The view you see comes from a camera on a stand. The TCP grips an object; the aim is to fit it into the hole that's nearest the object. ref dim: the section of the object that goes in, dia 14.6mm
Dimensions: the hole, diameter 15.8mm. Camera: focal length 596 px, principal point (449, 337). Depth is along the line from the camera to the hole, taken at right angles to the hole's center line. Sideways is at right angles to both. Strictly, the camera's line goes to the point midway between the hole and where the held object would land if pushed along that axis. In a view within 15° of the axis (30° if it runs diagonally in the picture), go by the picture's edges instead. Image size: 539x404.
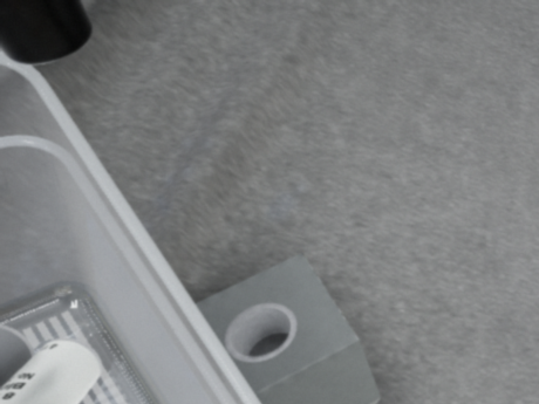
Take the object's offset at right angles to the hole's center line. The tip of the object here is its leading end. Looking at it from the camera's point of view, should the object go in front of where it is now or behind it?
behind

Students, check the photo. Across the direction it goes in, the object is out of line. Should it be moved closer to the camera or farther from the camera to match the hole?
Farther
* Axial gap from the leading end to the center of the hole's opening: 79.6 mm
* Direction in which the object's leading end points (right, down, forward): [0.09, 0.58, 0.81]
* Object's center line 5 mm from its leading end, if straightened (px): (31, 11)
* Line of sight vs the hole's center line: 42°
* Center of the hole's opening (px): (260, 331)
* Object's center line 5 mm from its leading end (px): (31, 11)
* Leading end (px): (53, 44)
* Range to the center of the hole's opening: 16.4 cm
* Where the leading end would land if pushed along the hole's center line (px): (247, 344)
